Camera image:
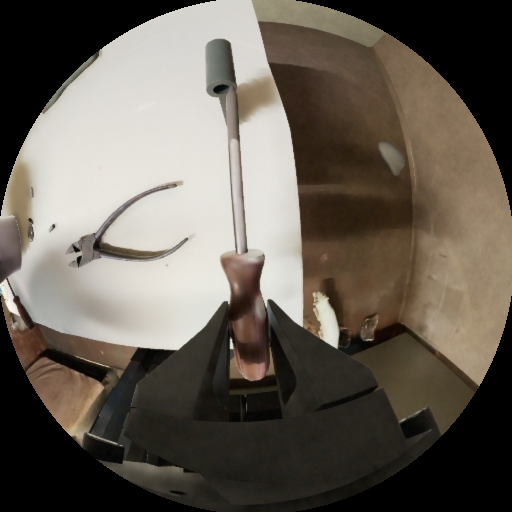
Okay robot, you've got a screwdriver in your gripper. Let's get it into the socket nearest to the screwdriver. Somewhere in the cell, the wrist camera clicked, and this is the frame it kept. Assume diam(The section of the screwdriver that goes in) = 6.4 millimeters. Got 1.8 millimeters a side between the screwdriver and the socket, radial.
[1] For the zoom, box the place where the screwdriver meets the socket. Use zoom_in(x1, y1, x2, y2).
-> zoom_in(180, 50, 280, 150)
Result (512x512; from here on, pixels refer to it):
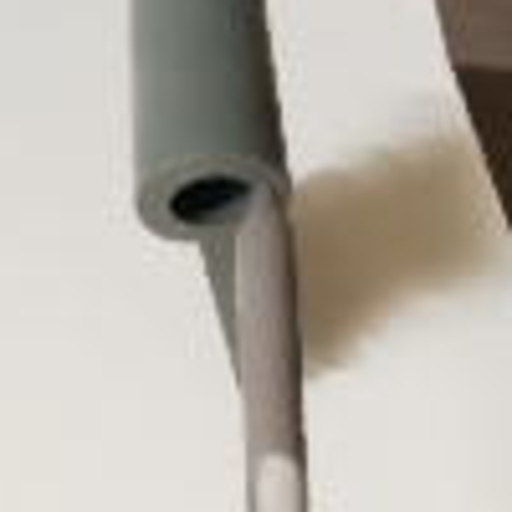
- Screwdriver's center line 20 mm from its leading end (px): [269, 316]
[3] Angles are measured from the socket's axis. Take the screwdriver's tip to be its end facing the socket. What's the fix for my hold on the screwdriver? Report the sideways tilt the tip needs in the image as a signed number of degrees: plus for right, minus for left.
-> -3°
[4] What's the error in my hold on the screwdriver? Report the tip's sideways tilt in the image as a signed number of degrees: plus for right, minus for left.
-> 3°
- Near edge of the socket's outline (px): [209, 176]
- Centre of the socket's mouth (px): [213, 202]
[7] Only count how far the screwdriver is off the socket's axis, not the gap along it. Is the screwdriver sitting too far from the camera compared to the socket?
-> No
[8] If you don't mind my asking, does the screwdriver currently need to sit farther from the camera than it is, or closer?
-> farther
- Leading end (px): [264, 188]
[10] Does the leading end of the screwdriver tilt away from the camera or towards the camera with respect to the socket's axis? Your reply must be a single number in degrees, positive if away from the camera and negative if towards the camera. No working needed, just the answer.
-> 0
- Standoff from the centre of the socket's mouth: 0.1 mm
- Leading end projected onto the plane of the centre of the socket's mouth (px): [264, 187]
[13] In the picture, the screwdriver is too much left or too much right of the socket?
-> Too much right
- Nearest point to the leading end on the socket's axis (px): [213, 202]
